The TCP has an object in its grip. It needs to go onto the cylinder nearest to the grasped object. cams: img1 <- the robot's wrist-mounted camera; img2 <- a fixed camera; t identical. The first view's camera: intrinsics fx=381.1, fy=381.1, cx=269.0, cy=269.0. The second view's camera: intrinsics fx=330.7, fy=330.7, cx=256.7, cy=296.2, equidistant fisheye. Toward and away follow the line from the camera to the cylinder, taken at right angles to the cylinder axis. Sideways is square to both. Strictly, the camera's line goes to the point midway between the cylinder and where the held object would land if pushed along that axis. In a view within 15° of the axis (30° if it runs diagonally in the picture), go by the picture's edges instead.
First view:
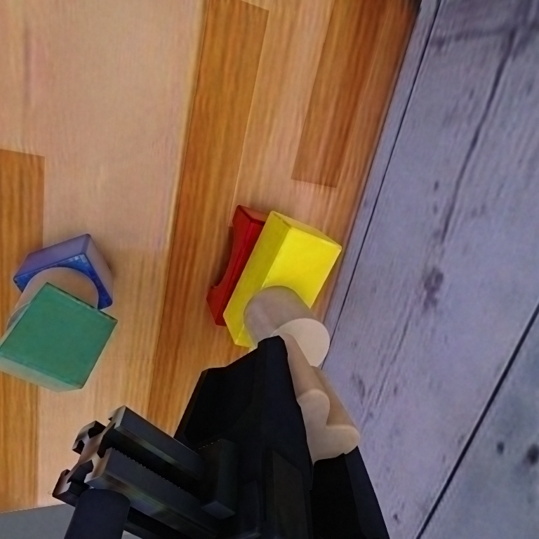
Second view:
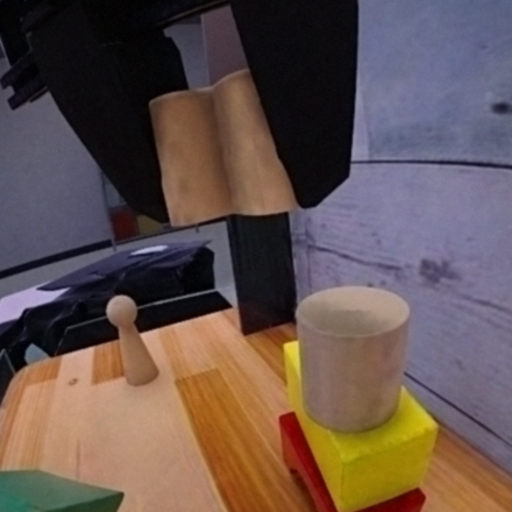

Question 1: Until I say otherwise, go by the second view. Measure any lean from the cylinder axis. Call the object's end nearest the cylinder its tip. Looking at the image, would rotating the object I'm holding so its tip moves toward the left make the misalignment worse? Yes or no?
No
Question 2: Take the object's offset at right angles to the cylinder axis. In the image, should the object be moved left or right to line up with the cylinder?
Right
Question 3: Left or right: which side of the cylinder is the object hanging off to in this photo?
left
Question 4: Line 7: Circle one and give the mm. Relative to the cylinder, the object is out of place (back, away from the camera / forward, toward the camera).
Forward, toward the camera, 4.2 mm
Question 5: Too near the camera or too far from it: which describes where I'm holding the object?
Too near the camera.
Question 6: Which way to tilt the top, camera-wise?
Away from the camera.
